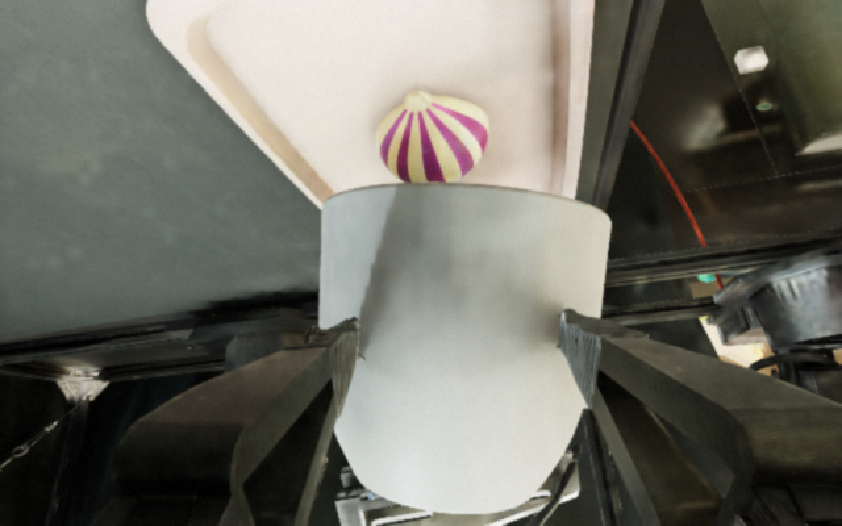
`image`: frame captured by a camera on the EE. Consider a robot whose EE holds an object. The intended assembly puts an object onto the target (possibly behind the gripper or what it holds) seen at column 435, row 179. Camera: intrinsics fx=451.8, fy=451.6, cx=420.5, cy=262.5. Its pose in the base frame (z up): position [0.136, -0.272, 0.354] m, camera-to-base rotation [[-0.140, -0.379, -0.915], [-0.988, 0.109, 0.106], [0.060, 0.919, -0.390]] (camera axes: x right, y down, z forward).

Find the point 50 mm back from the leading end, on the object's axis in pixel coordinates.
(454, 331)
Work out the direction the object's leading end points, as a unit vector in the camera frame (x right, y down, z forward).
[0.08, -0.99, 0.12]
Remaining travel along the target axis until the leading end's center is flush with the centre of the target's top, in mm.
23.1 mm
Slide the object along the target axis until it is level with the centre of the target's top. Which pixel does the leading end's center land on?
(457, 177)
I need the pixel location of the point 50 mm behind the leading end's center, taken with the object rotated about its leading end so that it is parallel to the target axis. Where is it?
(474, 327)
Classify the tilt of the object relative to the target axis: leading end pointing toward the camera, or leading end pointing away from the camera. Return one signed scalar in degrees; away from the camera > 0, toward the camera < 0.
-16
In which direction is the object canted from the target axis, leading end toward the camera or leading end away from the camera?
Toward
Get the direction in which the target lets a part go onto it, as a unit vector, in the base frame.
[0.00, 0.00, -1.00]
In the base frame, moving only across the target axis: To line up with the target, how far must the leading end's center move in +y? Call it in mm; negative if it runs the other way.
10.5
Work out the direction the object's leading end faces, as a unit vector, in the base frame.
[0.26, -0.17, -0.95]
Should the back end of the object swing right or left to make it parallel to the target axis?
Right
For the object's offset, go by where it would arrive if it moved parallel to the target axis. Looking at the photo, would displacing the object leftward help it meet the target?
Yes
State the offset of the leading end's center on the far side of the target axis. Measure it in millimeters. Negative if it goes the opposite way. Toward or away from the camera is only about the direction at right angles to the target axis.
-0.1
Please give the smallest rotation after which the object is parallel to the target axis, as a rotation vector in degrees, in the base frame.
[10, 15, 0]
